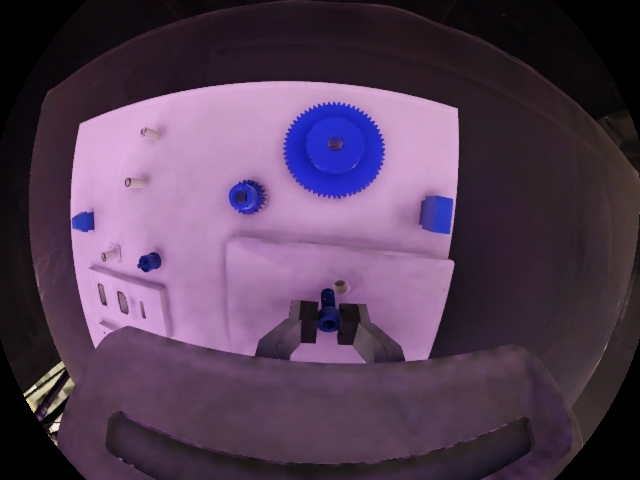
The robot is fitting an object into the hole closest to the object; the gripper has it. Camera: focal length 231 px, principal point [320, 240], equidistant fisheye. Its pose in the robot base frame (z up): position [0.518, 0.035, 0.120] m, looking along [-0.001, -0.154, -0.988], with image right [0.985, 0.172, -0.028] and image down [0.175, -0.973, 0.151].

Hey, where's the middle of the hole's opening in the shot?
[340, 287]
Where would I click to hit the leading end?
[327, 292]
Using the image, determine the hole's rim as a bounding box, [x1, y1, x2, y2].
[333, 280, 347, 293]
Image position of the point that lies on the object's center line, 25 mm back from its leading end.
[328, 321]
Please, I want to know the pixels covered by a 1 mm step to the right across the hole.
1.6
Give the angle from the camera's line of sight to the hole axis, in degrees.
21°
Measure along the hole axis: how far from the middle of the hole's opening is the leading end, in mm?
1.3 mm
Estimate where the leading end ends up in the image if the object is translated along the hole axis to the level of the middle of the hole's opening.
[327, 292]
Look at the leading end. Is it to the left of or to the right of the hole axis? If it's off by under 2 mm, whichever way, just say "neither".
Left
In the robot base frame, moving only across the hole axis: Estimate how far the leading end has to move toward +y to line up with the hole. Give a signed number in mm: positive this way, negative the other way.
+4.8
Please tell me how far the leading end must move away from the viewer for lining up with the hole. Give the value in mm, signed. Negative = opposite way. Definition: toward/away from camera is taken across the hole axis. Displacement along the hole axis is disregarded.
-2.6
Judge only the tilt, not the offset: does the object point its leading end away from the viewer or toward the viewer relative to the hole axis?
Toward
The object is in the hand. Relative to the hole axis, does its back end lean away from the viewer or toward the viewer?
Away
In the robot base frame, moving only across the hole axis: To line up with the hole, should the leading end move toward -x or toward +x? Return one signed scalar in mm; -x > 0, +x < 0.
-7.3
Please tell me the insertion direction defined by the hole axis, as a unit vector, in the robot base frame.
[0.00, 0.00, -1.00]
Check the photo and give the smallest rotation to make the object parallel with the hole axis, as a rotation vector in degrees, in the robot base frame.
[-15, -4, 0]
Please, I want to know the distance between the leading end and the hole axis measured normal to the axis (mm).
8.7 mm
